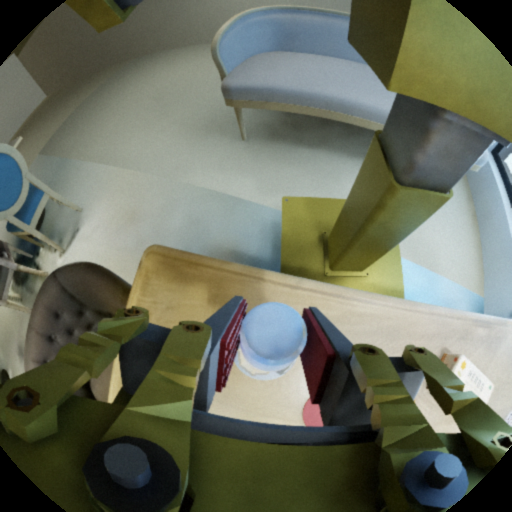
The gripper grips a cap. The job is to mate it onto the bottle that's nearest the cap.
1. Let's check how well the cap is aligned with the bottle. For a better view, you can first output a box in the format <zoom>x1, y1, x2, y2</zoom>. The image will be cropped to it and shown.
<zoom>190, 280, 330, 420</zoom>
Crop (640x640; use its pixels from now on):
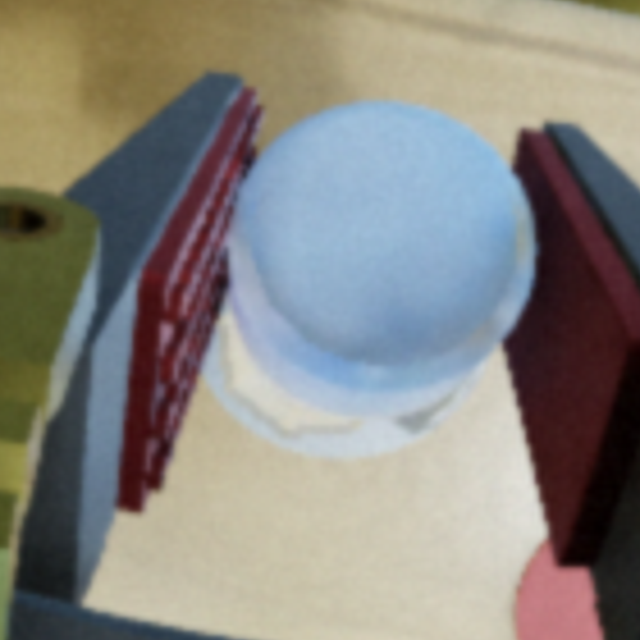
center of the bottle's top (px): x=309, y=348
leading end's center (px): x=366, y=290
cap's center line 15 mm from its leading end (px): x=378, y=256
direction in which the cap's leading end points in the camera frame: [-0.03, 0.60, 0.80]
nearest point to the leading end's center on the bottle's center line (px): x=295, y=368
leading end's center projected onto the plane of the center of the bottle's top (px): x=371, y=280
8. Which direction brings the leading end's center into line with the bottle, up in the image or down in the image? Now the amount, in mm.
9.6 mm down
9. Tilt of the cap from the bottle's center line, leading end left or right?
left
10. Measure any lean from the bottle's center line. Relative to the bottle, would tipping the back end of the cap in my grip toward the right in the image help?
No
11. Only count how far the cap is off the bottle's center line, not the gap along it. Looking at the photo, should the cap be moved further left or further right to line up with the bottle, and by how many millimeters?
Further left, 8.4 mm
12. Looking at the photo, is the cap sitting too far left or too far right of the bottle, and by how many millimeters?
Too far right, 8.4 mm
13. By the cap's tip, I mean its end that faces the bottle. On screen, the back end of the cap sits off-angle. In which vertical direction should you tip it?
Down
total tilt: 20.0 degrees
